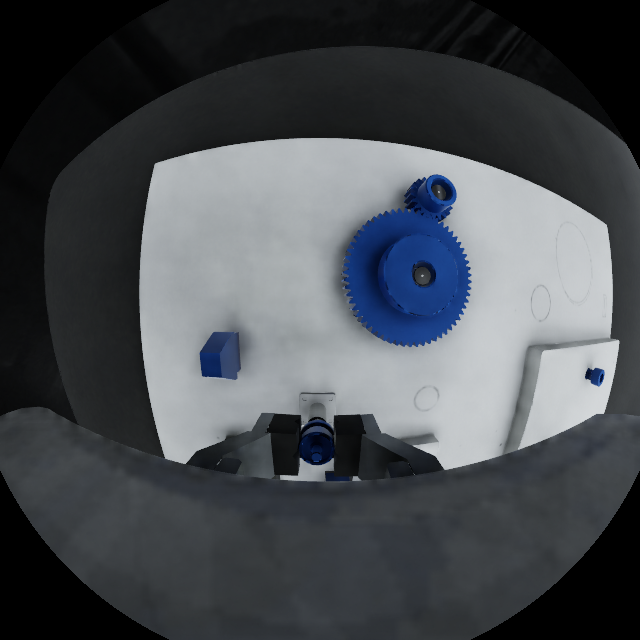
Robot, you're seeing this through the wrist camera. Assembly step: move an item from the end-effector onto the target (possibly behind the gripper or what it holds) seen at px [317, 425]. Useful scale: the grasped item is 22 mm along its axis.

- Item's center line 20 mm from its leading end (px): (316,454)
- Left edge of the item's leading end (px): (299,435)
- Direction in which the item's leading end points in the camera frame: [0.01, 0.14, 0.99]
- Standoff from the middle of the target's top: 0.0059 m
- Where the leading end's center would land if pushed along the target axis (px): (317,428)
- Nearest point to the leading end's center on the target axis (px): (317,432)
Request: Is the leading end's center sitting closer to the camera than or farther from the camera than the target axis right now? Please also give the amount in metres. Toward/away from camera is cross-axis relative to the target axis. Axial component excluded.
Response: Farther, 0.0017 m
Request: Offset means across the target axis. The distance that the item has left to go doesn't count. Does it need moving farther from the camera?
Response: No.
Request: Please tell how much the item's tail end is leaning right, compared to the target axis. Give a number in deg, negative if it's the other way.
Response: -1
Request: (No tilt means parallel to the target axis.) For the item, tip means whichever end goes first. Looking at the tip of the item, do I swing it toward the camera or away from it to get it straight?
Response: Toward
